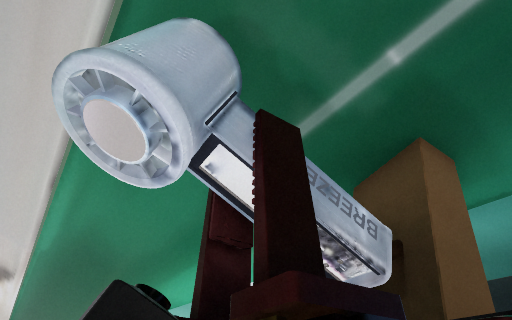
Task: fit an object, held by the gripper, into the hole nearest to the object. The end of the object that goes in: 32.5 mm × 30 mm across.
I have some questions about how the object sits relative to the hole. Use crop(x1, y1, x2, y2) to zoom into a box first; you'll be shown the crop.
crop(170, 20, 470, 320)
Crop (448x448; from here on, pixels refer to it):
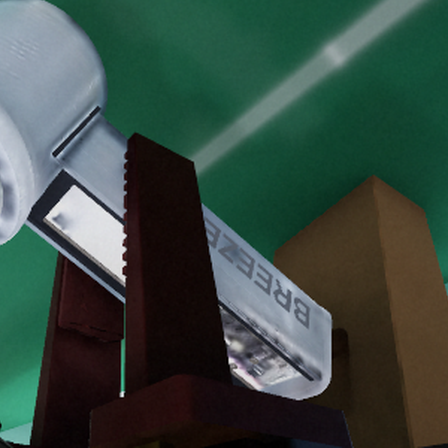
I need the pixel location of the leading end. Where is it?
(294, 360)
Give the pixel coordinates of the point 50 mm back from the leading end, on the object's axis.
(183, 267)
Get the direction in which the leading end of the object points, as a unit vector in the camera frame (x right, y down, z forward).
[0.76, 0.64, 0.15]
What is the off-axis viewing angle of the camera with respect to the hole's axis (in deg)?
56°
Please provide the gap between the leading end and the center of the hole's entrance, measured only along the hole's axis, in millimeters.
9.1 mm
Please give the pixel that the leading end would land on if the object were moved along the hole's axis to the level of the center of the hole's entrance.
(316, 374)
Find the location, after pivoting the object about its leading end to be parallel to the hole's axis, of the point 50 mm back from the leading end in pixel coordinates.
(170, 280)
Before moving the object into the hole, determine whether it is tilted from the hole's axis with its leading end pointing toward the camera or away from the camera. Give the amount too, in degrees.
Away, 5°
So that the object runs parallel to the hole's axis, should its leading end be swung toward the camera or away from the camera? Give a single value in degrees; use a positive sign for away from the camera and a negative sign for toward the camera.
-5
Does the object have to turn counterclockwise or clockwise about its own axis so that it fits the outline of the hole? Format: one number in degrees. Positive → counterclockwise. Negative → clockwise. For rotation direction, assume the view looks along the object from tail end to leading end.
0
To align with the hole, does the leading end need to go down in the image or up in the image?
Down
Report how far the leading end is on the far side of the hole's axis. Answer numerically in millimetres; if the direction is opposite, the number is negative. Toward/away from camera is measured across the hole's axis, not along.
+0.4
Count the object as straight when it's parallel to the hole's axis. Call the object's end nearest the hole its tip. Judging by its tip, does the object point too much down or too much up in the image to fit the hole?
down
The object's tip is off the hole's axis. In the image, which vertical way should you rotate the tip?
Up
